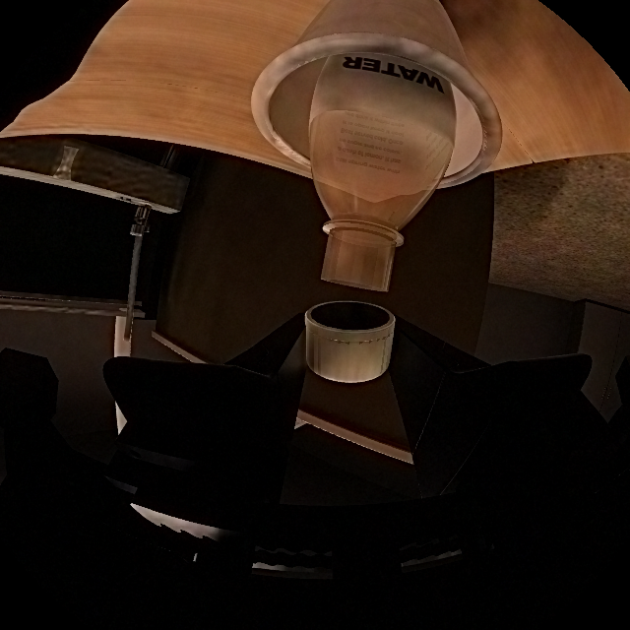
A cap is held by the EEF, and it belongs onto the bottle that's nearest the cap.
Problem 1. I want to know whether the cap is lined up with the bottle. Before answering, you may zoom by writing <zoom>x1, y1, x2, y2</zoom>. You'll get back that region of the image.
<zoom>290, 270, 430, 410</zoom>
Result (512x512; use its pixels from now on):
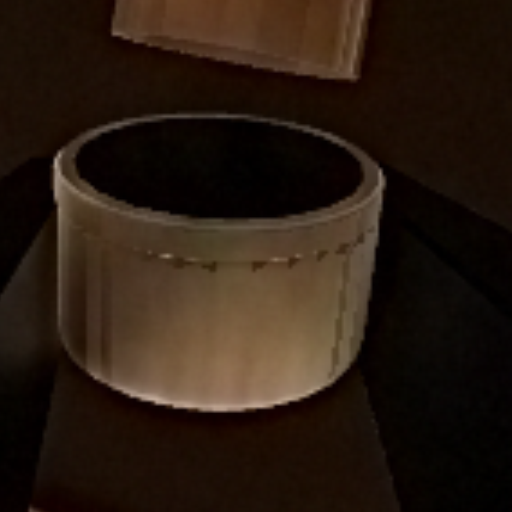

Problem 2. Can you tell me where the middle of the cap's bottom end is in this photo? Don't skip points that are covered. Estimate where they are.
(219, 161)

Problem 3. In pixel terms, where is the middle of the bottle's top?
(234, 56)

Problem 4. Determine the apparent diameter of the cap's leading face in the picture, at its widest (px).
332

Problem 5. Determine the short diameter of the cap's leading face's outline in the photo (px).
115

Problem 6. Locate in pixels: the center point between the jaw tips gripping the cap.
(187, 201)

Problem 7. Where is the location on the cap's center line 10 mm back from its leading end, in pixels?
(214, 253)

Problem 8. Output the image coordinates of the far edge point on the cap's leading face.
(222, 112)

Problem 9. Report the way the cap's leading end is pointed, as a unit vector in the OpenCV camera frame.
[0.00, -0.94, -0.35]

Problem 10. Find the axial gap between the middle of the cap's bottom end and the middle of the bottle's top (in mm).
10.4

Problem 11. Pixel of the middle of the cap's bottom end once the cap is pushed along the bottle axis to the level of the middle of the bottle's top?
(239, 57)

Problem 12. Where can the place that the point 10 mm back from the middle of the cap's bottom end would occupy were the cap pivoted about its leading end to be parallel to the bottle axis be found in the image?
(199, 260)

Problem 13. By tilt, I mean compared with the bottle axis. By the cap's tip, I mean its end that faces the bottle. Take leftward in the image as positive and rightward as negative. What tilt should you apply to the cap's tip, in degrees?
-7.8°

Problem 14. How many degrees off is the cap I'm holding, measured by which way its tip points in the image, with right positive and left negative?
-7.8°

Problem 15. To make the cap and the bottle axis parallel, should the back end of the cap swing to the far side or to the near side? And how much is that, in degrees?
17.8° to the near side

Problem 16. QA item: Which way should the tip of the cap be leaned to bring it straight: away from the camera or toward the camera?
The tip should be leaned 17.8° away from the camera.

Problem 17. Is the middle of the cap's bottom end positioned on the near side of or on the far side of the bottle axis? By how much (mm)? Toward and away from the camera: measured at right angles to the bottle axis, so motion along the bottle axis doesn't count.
Unclear from this view: somewhere between 10.0 mm to the near side and 12.0 mm to the far side. A closer look or another angle would help.
